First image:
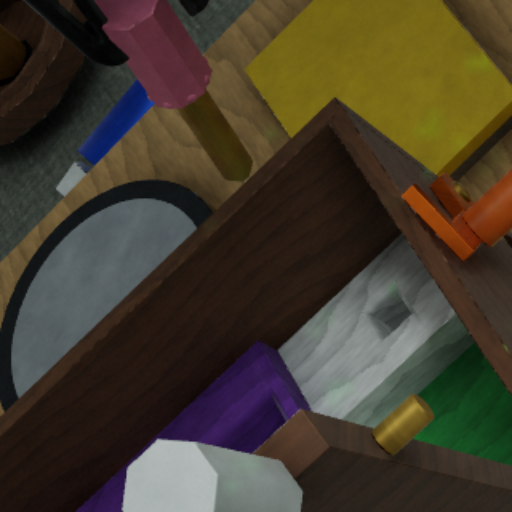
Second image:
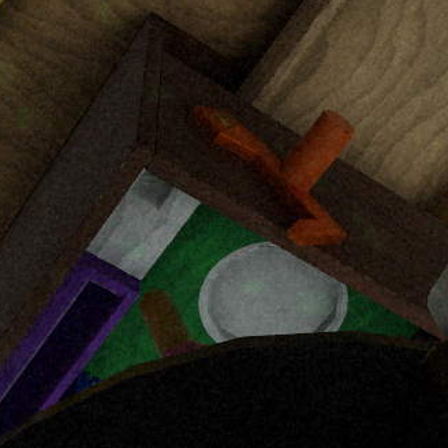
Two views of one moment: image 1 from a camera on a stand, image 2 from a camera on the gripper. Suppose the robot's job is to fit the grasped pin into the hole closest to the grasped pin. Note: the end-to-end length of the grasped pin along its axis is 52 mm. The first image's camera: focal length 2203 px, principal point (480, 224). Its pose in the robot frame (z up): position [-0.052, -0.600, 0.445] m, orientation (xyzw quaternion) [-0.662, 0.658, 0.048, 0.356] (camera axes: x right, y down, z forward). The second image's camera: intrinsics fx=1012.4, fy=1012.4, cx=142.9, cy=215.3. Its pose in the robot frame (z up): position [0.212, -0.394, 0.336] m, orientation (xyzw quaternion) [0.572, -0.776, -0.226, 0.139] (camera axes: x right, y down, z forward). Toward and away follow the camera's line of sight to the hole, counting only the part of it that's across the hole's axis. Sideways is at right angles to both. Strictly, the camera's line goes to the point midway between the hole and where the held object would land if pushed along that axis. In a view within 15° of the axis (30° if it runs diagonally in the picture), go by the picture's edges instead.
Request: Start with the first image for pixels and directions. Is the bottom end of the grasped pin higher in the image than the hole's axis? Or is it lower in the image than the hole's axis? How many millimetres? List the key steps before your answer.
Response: Leading end at (242, 174), hole at (388, 312)
Gap along the axis ≈ 52.7 mm
Pushed straight in, it lands at (406, 288)
Its miss has a component of 29.8 px up in the image
Scale that way ≈ 5.11 px/mm
Offset = 29.8 / 5.11 = 5.8 mm
Answer: Higher, 5.8 mm
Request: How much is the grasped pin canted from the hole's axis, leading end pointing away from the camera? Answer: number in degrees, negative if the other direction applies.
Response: 10
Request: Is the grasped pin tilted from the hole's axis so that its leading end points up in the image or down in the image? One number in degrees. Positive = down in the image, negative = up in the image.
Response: 13
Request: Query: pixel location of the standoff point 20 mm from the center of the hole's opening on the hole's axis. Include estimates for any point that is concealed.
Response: (328, 272)
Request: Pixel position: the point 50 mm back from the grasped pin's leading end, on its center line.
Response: (130, 8)
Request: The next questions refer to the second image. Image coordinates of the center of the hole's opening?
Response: (151, 187)
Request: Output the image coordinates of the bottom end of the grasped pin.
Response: (152, 298)
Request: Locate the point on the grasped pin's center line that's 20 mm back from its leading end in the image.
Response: (175, 346)
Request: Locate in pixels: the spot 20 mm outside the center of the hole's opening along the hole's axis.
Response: (148, 231)
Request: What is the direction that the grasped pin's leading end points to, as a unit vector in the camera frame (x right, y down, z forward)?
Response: [-0.19, -0.34, 0.92]
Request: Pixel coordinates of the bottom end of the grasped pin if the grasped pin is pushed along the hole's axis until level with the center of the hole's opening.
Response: (160, 166)
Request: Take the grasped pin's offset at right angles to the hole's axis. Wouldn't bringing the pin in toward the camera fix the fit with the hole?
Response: No
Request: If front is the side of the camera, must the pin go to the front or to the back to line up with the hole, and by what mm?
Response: To the back, 5.6 mm.
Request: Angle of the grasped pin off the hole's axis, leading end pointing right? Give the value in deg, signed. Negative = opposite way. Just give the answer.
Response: -13
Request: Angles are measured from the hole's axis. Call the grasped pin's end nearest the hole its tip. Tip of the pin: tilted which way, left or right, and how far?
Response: 13° to the left
